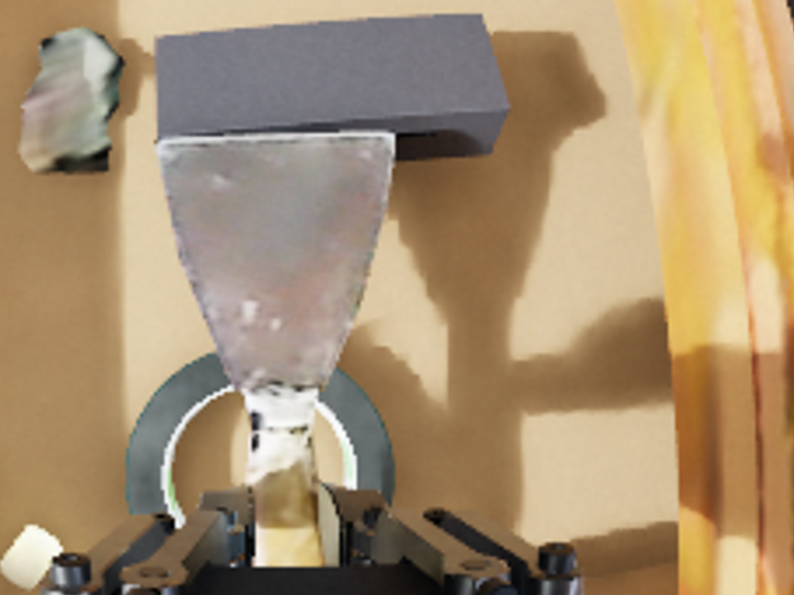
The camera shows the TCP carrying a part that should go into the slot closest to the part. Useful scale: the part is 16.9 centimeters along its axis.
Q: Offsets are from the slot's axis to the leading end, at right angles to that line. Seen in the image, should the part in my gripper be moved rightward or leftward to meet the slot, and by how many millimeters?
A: Rightward, 16.0 mm

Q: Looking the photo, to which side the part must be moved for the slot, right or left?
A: Right

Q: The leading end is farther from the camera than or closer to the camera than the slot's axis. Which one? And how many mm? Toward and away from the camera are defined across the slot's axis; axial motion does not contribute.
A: Unclear from this view: somewhere between 30.0 mm closer and 20.0 mm closer. A closer look or another angle would help.

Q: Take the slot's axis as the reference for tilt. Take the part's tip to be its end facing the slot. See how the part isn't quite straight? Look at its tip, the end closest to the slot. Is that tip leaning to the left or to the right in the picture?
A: Right

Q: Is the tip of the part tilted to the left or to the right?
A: The tip is tilted to the right.

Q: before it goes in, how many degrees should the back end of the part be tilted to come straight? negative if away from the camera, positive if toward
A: +15°

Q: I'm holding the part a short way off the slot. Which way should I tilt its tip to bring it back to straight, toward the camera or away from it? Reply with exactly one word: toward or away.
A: away
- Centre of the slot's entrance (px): (325, 140)
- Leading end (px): (274, 133)
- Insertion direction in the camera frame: [-0.07, -0.91, 0.40]
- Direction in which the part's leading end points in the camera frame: [-0.03, -0.99, 0.15]
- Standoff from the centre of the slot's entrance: 10.9 mm
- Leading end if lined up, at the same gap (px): (329, 167)
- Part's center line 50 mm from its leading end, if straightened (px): (290, 285)
